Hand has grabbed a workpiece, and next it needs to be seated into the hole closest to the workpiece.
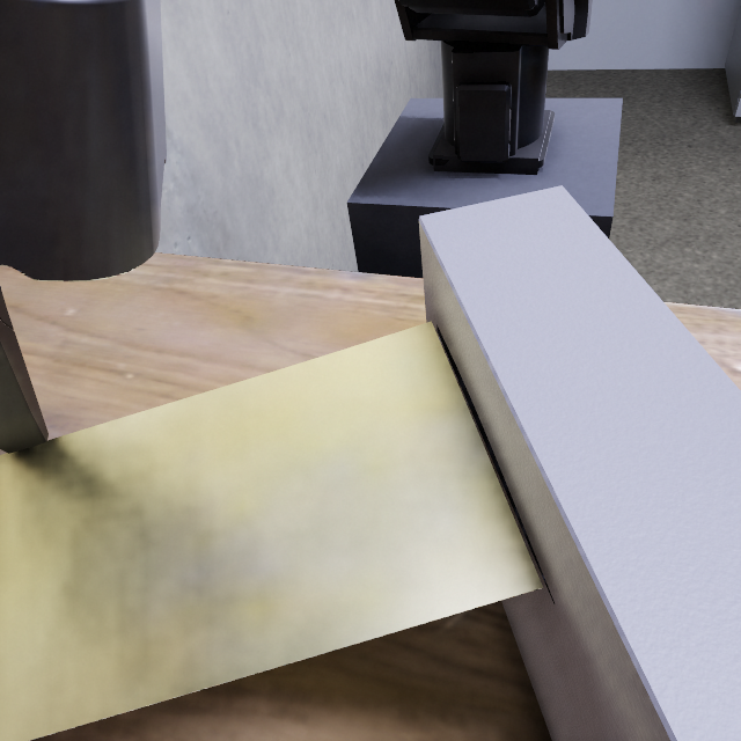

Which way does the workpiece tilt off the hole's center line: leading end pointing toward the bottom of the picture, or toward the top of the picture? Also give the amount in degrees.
4 degrees up

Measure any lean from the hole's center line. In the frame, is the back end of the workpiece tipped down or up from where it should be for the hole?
down
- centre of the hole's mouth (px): (484, 434)
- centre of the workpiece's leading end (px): (476, 427)
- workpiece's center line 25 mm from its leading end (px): (375, 458)
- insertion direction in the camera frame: [0.97, -0.22, 0.05]
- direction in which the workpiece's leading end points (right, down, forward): [0.96, -0.29, -0.02]
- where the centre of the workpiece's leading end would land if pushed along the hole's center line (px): (484, 426)
